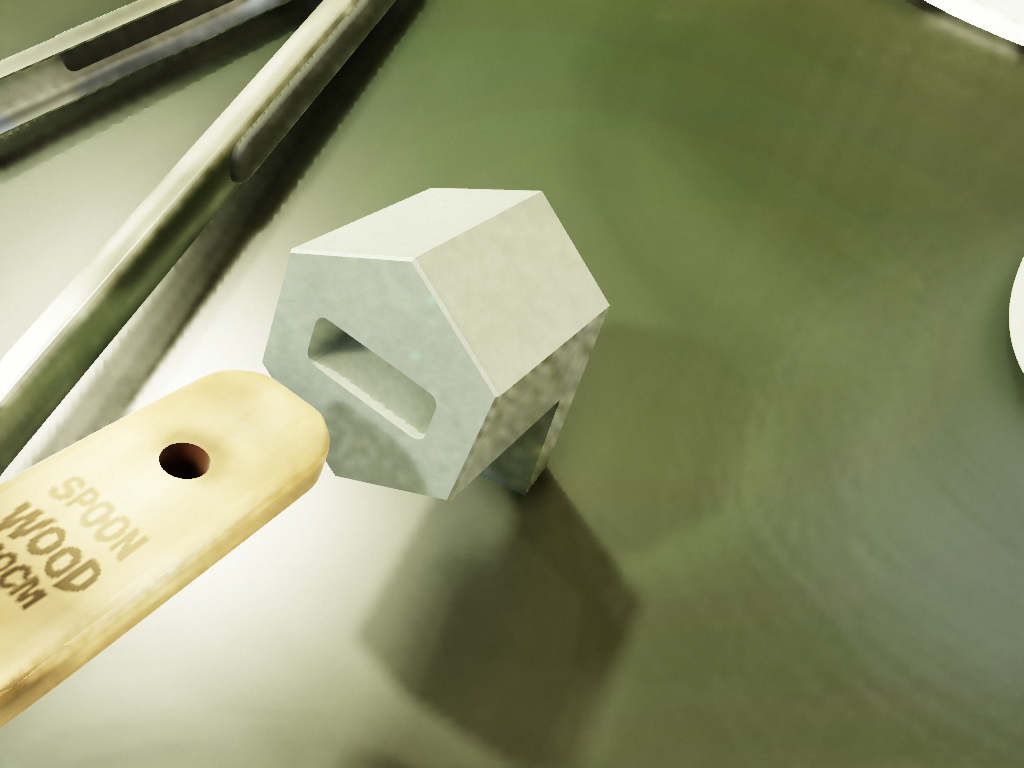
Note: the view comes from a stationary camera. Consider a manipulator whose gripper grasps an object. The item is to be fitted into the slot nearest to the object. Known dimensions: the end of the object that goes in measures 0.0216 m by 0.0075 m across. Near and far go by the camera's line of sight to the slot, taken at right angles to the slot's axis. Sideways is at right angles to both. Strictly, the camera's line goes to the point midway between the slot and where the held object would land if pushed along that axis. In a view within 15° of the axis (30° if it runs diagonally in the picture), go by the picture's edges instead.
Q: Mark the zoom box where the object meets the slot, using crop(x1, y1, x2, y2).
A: crop(0, 158, 610, 768)
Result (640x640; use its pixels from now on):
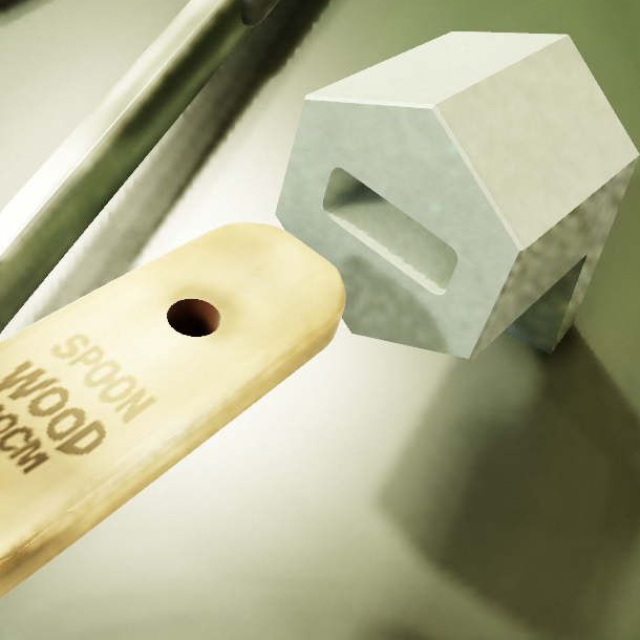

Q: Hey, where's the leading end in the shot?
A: (308, 263)

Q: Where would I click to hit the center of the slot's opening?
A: (388, 231)

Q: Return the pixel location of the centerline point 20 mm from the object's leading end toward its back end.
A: (200, 332)

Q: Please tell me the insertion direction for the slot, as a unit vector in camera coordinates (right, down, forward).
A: [0.49, -0.40, 0.78]

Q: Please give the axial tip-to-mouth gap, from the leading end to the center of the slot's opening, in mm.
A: 13 mm

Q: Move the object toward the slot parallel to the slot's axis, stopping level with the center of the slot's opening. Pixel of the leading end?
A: (365, 226)

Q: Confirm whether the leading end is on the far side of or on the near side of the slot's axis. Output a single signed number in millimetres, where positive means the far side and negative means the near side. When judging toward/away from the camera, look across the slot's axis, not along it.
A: 3

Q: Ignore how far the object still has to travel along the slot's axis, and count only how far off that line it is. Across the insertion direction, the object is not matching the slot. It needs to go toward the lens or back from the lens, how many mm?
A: Toward the lens, 3 mm.
